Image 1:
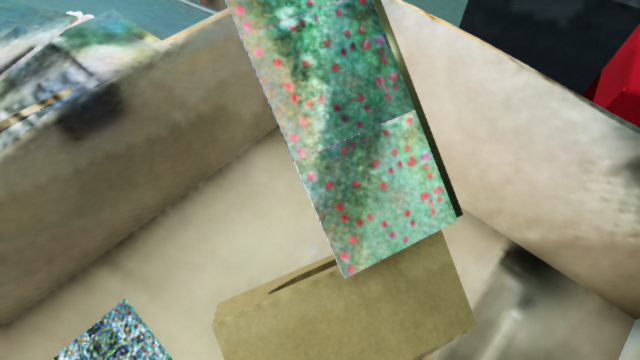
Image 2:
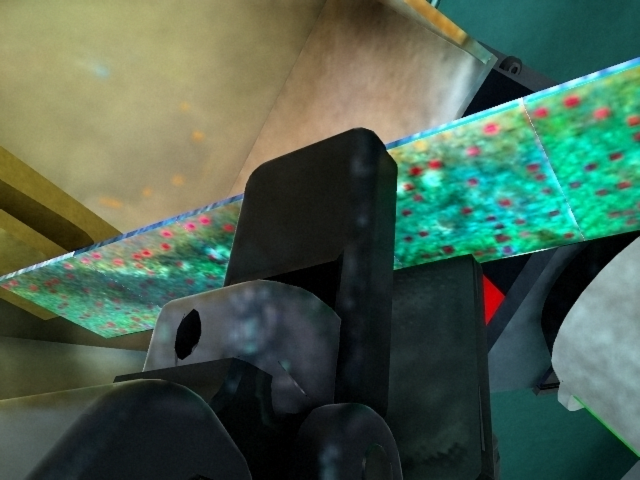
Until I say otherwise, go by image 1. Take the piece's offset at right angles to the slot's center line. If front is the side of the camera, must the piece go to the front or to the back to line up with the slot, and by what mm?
To the back, 14.9 mm.
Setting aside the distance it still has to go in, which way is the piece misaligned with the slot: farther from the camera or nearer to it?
Nearer
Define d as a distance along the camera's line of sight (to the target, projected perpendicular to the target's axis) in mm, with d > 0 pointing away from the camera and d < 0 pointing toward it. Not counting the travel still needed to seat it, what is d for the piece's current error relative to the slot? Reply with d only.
-14.9
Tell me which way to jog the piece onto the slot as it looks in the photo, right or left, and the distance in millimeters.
Left, 19.5 millimeters
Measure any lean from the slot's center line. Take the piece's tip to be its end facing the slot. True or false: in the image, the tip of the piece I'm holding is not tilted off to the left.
True
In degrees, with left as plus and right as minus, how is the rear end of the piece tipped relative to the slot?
+2.0°
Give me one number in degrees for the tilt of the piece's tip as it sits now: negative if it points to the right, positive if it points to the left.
-2.0°
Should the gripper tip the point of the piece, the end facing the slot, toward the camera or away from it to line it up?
Toward the camera
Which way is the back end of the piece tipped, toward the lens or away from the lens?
Toward the lens
